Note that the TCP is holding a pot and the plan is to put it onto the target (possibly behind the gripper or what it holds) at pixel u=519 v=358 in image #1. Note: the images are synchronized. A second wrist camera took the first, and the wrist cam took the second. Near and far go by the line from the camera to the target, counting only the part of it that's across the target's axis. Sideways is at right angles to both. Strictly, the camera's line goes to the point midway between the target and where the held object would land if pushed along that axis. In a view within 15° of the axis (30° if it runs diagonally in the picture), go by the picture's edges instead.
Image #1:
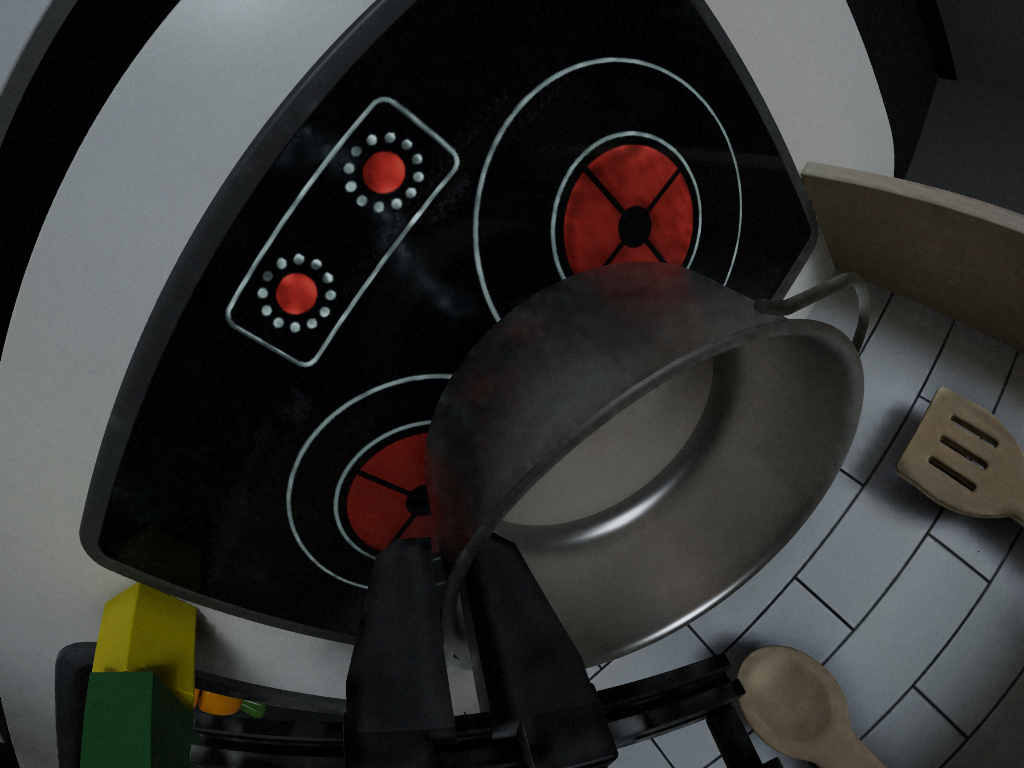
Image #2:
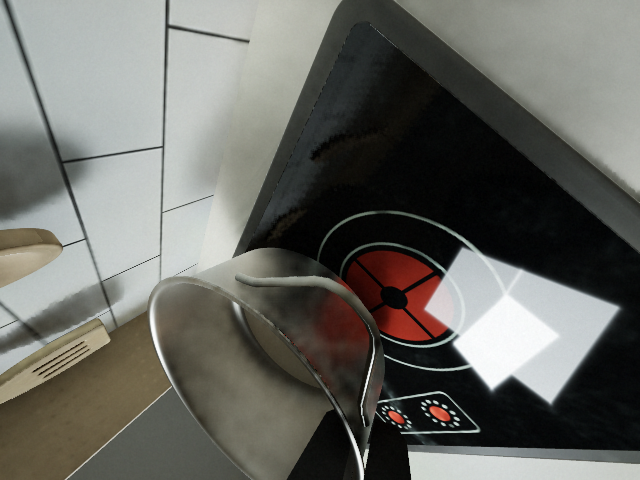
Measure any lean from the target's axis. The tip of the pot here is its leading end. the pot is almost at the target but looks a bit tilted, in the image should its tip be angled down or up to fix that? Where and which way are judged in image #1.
its tip should be angled down.
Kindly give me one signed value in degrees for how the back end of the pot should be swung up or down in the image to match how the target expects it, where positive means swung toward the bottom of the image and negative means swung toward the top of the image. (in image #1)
-8°
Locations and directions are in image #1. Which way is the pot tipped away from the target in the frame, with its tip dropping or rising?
rising
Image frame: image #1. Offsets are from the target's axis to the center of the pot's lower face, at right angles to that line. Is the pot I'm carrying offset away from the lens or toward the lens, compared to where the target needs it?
It's offset away from the lens.
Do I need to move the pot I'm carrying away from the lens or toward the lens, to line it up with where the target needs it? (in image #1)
I need to move it toward the lens.
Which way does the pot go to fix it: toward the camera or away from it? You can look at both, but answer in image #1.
Toward the camera, 25.3 mm.
